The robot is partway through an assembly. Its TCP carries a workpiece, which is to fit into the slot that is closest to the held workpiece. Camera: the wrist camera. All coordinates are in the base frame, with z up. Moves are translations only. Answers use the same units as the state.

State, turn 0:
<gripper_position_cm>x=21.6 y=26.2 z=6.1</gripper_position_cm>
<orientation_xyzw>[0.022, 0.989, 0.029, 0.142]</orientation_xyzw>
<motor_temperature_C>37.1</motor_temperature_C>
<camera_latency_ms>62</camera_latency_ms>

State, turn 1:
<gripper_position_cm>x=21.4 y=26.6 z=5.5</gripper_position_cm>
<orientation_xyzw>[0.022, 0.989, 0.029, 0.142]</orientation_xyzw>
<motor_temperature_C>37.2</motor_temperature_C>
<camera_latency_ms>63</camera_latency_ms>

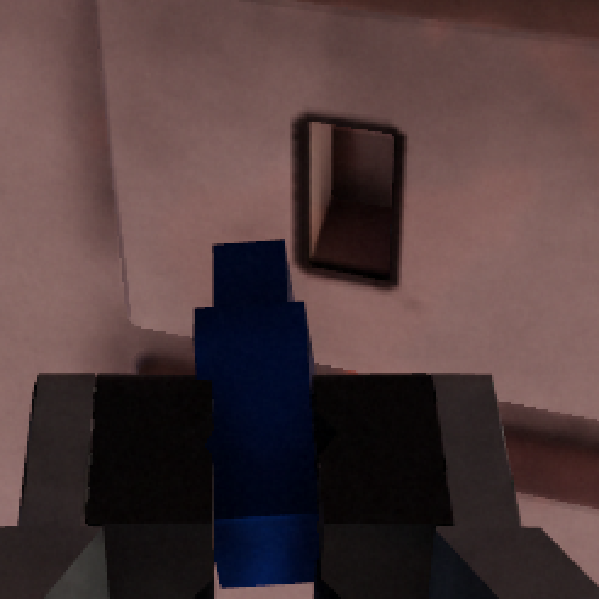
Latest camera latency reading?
63 ms
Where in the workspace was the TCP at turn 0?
x=21.6 y=26.2 z=6.1
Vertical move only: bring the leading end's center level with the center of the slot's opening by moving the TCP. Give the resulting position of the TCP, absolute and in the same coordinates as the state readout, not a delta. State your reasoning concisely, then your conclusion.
Now at x=21.4 y=26.6 z=5.5
Move by x=0.0 y=0.0 z=-1.9
x: 21.4 + 0.0 = 21.4
y: 26.6 + 0.0 = 26.6
z: 5.5 - 1.9 = 3.6
Final answer: x=21.4 y=26.6 z=3.6
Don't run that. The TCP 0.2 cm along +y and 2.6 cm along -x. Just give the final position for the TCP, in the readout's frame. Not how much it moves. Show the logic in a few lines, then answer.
Now at x=21.4 y=26.6 z=5.5
Move by x=-2.6 y=0.2 z=0.0
x: 21.4 - 2.6 = 18.8
y: 26.6 + 0.2 = 26.8
z: 5.5 + 0.0 = 5.5
Final answer: x=18.8 y=26.8 z=5.5
